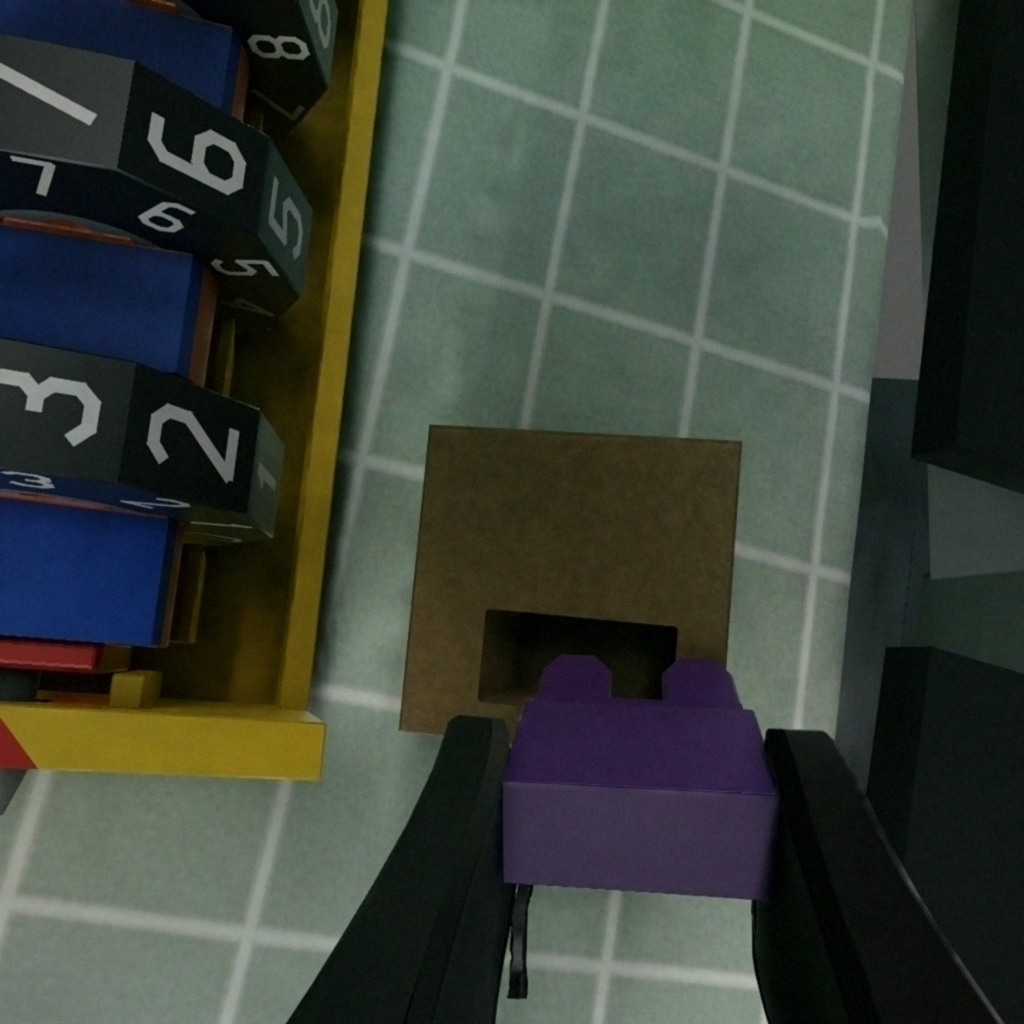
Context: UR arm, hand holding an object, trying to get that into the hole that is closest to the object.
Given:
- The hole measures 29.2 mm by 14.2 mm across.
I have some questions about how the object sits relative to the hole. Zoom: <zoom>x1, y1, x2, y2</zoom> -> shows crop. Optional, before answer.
<zoom>270, 280, 880, 890</zoom>
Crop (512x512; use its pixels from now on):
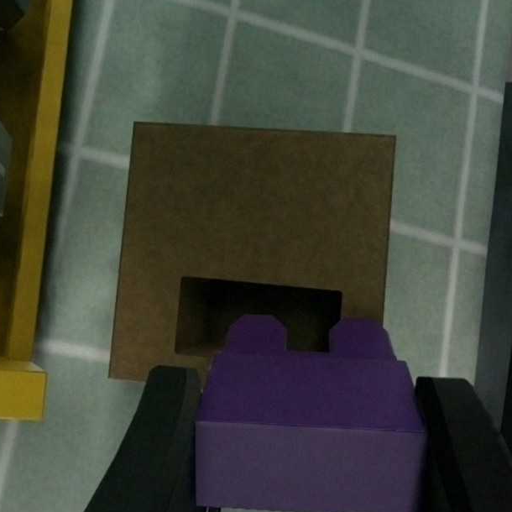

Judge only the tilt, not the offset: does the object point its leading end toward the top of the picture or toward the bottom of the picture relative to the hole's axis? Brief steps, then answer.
Leading end at [307, 326]
30 mm back along its center line: [308, 403]
If it were straight, that would be at [291, 339]
The difference has a component of 64.3 px toward the bottom of the picture
At about 7.63 px/mm, that's 64.3 / 7.63 = 8.4 mm
Its back end leans asin(8.4 / 30) = 16° that way, so its leading end points toward the top of the picture
Answer: up

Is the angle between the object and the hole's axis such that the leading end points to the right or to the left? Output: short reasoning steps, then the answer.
Leading end at [307, 326]
30 mm back along its center line: [308, 403]
If it were straight, that would be at [291, 339]
The difference has a component of 14.6 px to the right
At about 7.52 px/mm, that's 14.6 / 7.52 = 1.9 mm
Its back end leans asin(1.9 / 30) = 4° that way, so its leading end points to the left
Answer: left

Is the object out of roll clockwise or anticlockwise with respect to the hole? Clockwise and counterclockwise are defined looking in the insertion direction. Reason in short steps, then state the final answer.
Across its leading end, its midline runs from [238, 323] to [378, 328]
Matched to the hole, that would run from [238, 319] to [378, 332]
So it's rolled about 3° anticlockwise
Answer: anticlockwise
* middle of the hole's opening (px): [256, 323]
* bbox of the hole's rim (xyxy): [174, 275, 342, 373]
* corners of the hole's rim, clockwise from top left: [181, 275], [342, 291], [336, 373], [174, 353]
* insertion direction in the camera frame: [0.20, 0.11, 0.97]
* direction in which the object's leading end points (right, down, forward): [0.13, -0.18, 0.98]

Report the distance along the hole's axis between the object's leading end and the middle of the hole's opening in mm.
Can't tell exactly from nearly end-on: probably 0 to 14 mm. A side view would help.
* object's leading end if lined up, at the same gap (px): [254, 324]
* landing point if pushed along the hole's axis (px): [309, 324]
